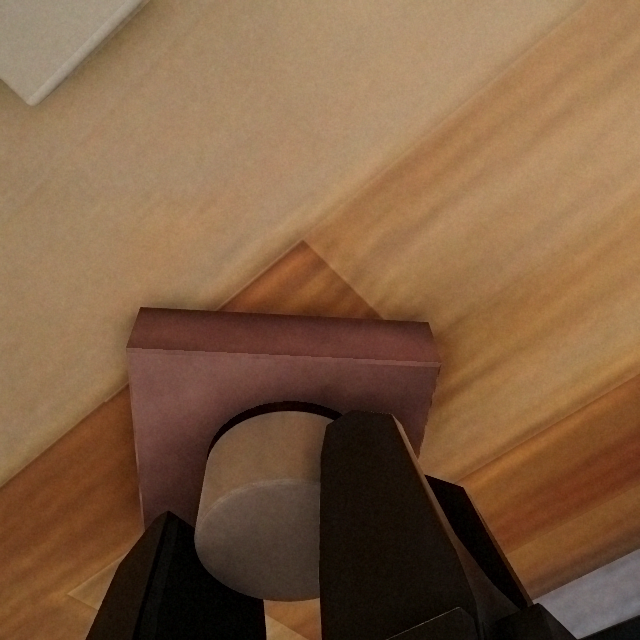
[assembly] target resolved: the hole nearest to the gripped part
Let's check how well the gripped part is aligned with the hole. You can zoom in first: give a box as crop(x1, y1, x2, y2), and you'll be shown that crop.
crop(140, 310, 470, 640)
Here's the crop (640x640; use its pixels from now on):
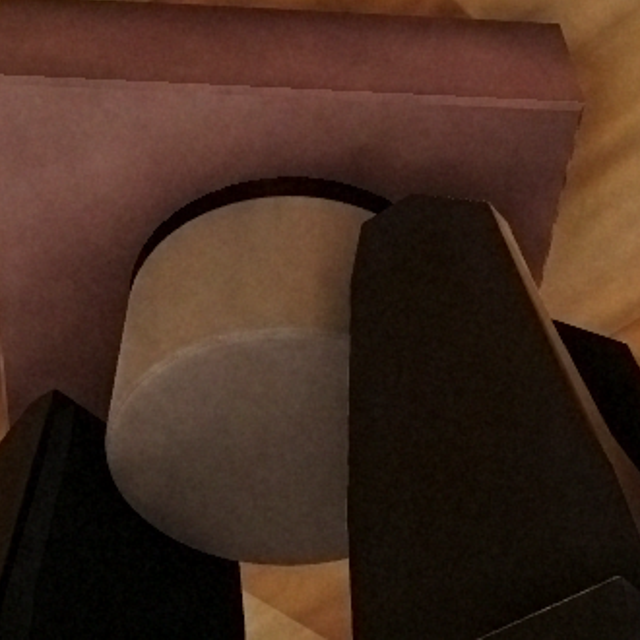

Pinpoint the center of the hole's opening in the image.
(290, 298)

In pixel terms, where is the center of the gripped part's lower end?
(291, 315)

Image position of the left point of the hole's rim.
(130, 300)

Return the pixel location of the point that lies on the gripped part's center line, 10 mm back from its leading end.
(288, 411)

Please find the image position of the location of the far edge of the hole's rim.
(290, 404)

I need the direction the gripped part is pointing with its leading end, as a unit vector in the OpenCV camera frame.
[-0.02, -0.54, 0.84]

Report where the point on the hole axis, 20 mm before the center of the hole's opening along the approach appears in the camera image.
(290, 499)

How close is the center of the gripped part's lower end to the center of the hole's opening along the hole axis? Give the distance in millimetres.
3.4 mm

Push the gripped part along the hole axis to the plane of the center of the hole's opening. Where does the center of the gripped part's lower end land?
(291, 285)

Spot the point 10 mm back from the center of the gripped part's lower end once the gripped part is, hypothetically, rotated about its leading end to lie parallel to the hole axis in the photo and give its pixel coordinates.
(291, 412)

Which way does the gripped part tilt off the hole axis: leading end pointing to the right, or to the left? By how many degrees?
Right, 1°

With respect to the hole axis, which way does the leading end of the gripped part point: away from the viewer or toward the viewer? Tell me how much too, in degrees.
Away, 1°

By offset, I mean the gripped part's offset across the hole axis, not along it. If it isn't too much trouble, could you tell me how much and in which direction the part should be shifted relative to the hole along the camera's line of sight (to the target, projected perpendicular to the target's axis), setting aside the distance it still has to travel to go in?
1.6 mm away from the camera

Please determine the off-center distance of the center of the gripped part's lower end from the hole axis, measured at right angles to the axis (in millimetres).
1.6 mm
